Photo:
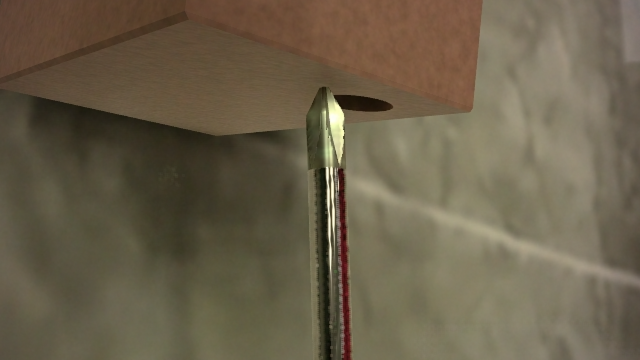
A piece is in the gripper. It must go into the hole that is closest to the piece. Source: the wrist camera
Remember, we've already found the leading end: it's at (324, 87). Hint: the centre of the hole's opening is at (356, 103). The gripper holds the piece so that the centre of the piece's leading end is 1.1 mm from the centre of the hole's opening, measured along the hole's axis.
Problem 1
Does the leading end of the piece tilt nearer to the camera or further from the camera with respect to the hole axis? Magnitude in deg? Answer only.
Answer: 3° further
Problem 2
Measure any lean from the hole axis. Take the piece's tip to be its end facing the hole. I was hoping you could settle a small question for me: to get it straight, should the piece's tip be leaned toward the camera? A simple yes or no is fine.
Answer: Yes
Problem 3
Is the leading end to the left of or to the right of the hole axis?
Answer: left
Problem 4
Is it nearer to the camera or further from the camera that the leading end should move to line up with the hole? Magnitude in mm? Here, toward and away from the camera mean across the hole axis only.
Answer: 12.2 mm further
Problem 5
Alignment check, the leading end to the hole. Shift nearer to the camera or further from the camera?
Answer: further
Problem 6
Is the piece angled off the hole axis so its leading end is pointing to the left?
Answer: yes
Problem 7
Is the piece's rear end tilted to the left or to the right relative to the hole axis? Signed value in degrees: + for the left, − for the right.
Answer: -8
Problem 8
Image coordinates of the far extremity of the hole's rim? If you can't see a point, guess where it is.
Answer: (354, 110)
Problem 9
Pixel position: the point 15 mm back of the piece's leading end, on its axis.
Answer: (328, 216)
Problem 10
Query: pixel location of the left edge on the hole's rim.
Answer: (319, 99)
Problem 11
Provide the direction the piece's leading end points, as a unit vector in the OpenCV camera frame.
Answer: [-0.03, -0.99, 0.16]
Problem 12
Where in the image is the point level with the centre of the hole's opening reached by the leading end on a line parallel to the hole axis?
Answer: (325, 78)
